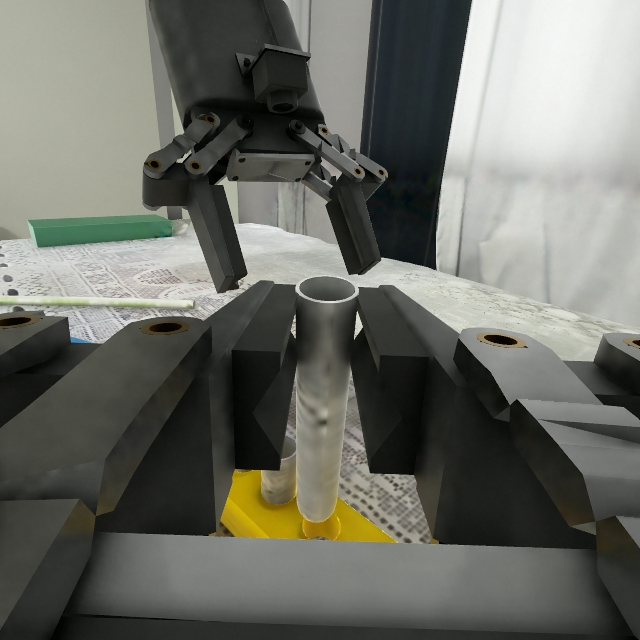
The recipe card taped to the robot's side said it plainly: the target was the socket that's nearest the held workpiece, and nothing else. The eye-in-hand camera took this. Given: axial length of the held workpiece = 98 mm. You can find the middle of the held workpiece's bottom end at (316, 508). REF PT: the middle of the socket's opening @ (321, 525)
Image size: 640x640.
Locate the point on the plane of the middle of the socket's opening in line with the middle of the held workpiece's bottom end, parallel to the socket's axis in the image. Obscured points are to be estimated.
(314, 539)
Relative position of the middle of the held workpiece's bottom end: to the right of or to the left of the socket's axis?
left
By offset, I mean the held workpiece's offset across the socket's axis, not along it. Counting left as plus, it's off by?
2.7 mm
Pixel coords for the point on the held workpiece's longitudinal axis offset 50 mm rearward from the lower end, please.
(320, 418)
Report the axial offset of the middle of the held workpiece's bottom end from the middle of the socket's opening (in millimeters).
17.8 mm
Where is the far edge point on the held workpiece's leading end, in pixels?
(317, 493)
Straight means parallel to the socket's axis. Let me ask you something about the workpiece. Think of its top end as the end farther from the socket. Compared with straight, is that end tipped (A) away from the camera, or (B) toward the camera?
B
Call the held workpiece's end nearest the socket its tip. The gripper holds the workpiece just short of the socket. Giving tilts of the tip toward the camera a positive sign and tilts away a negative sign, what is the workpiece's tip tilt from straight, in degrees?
-8.0°
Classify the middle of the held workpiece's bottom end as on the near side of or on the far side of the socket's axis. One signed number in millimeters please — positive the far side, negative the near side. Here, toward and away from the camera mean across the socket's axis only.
-6.8
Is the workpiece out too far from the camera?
No
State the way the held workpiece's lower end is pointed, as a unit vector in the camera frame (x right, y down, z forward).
[-0.04, 0.86, 0.51]
